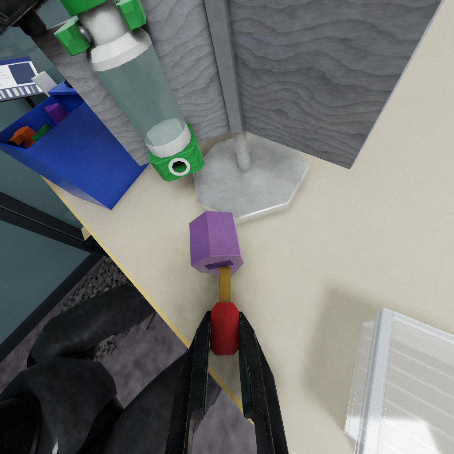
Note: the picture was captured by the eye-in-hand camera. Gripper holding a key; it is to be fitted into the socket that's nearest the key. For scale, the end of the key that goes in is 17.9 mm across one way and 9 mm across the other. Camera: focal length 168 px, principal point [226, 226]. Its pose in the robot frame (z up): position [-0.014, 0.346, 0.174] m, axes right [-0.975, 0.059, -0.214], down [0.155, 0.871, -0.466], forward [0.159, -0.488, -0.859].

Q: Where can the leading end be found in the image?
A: [225, 266]
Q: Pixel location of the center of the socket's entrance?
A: [219, 265]
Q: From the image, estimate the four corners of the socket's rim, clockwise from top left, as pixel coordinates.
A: [203, 265], [230, 259], [233, 264], [208, 269]
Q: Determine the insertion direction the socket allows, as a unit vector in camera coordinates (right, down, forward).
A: [-0.14, -0.85, 0.50]
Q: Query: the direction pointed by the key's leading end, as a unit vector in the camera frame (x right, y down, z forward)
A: [0.00, -0.87, 0.50]
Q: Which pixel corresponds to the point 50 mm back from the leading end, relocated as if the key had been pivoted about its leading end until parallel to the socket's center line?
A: [234, 335]
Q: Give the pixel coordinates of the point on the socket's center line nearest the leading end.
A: [219, 267]
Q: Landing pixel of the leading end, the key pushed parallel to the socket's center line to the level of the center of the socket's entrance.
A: [224, 264]
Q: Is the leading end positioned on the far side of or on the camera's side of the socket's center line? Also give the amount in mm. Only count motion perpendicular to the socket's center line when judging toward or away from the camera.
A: Hard to tell from this view: somewhere between 3.0 mm to the camera's side and 9.0 mm to the far side. A closer look or another angle would help.
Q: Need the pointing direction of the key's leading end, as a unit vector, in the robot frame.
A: [-0.06, -1.00, -0.03]
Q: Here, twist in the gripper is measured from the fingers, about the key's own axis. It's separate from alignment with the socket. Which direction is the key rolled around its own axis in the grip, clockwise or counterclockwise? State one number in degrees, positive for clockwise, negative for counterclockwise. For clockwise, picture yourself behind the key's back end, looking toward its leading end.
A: -0.9
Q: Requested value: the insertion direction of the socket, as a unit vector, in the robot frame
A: [0.09, -1.00, 0.00]
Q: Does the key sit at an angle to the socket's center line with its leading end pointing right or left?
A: right
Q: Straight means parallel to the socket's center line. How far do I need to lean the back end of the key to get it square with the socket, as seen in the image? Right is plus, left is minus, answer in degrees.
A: 8.3°
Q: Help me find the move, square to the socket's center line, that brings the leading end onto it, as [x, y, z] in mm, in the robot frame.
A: [4.9, 0.4, 0.9]
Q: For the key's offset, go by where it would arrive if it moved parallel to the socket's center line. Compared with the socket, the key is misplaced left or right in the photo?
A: Right
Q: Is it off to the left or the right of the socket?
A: right
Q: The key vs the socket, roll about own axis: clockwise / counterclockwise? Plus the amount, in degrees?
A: clockwise, 15.5°
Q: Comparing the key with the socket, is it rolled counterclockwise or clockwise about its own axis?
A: clockwise
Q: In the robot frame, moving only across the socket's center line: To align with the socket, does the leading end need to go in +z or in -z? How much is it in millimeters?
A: Unclear from this view: probably between 2.0 mm -z and 8.0 mm +z. I'd look again from closer, or from another side.
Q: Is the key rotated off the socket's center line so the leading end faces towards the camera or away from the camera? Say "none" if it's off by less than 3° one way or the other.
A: none
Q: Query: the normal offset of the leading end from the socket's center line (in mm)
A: 4.9 mm
